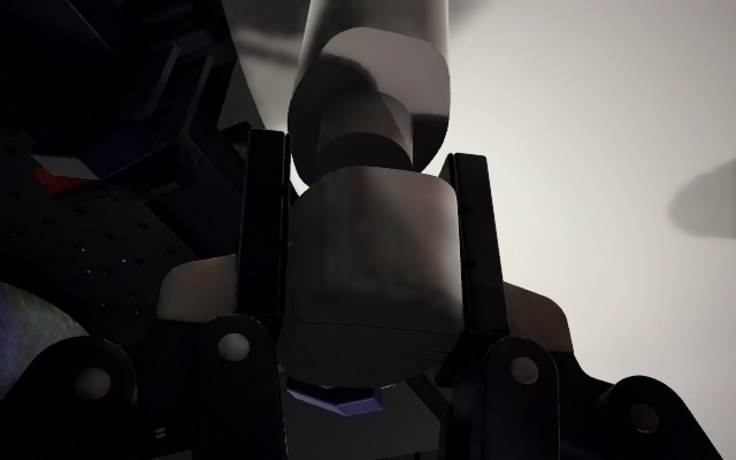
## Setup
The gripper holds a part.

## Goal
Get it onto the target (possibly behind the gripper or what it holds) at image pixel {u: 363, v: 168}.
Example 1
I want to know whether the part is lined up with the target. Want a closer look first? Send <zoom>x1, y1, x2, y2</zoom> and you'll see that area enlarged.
<zoom>200, 70, 590, 460</zoom>
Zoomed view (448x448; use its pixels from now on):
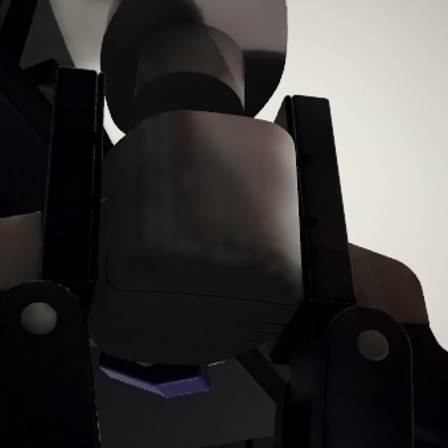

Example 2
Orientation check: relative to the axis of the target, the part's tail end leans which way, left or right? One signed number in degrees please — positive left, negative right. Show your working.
Leading end at [189, 190]
20 mm back along its center line: [189, 313]
If it were straight, that would be at [182, 301]
The difference has a component of 7.9 px right
At about 7.02 px/mm, that's 7.9 / 7.02 = 1.1 mm
Its tail end leans asin(1.1 / 20) = 3° that way, so its leading end points left
Answer: -3

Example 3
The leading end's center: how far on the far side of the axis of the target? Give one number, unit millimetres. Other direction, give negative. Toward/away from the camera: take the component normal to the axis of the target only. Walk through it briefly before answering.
Leading end at [189, 190], target at [188, 112]
Gap along the axis ≈ 14.1 mm
Pushed straight on, it lands at [194, 124]
Its miss has a component of 11.4 px to the far side
Scale that way ≈ 4.21 px/mm
Offset = 11.4 / 4.21 = 2.7 mm
Answer: 2.7

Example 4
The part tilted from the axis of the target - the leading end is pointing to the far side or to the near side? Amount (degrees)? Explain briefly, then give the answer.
If it were straight, the part would be seen about 51° from end-on
It's seen about 62° from end-on
Its tail end leans 62 - 51 = 11° to the far side, so its leading end points to the near side
Answer: near side, 11°
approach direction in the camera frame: [0.05, -0.77, 0.63]
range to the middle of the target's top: 14.6 cm
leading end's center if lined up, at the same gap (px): [183, 179]
